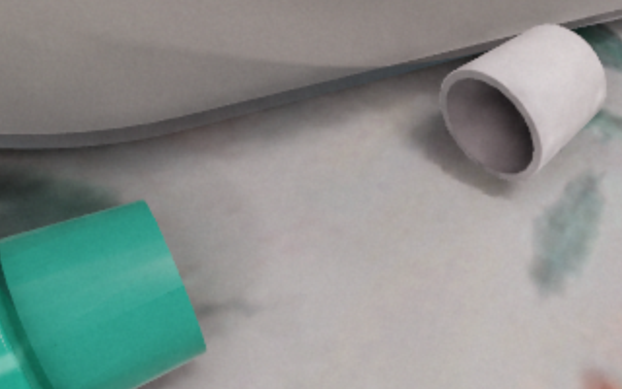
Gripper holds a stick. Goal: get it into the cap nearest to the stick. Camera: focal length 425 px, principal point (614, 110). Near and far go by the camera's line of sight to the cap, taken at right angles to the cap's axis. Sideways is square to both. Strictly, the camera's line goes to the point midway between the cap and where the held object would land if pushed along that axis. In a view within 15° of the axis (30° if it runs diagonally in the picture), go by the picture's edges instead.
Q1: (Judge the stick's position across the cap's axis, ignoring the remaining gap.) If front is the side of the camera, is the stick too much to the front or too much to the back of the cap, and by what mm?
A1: Too much to the back, 6.2 mm.
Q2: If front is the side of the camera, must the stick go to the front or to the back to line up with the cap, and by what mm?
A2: To the front, 6.2 mm.
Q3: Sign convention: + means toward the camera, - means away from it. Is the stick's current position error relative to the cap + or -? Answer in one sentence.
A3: The error is -.
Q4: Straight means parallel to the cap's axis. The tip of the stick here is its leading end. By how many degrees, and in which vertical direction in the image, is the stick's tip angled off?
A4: 14.7° down
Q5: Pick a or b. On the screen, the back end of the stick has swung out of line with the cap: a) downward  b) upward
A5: b
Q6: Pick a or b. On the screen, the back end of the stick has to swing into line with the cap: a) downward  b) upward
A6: a
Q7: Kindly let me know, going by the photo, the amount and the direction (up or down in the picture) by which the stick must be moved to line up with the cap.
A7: Down, 7.6 mm
